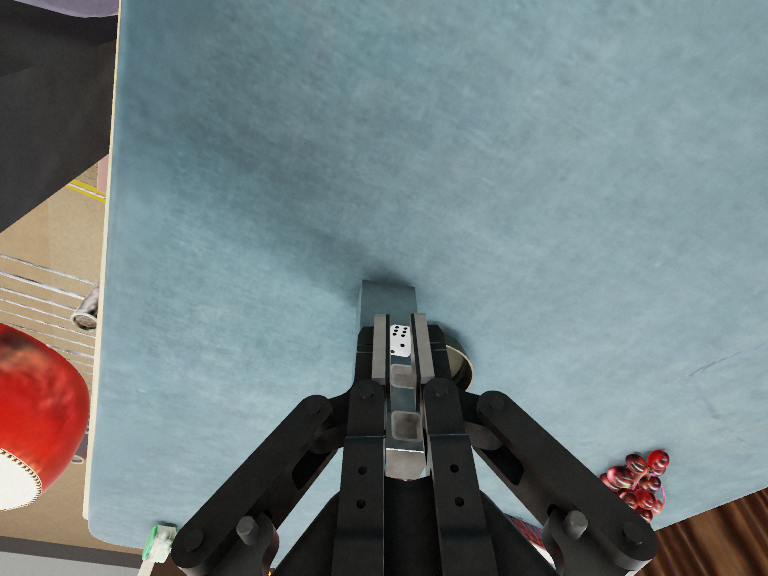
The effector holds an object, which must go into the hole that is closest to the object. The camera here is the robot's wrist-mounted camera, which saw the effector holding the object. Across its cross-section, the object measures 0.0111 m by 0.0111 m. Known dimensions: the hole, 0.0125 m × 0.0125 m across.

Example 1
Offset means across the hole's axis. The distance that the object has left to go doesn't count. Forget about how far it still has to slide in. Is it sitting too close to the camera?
Yes
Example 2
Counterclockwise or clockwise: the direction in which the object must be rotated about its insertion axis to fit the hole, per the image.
counterclockwise
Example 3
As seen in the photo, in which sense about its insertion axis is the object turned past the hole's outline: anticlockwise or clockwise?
clockwise
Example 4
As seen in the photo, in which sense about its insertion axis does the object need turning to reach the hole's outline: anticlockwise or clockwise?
anticlockwise
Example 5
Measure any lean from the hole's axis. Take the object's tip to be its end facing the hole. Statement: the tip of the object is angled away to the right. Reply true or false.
true
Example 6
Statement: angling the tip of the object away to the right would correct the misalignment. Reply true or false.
false
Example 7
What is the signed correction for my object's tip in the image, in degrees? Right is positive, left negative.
-14.2°
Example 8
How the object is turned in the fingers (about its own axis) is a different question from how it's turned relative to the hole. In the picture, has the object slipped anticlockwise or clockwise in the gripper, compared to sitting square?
clockwise
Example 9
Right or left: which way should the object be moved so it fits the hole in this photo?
right
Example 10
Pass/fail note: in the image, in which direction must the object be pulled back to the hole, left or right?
Right
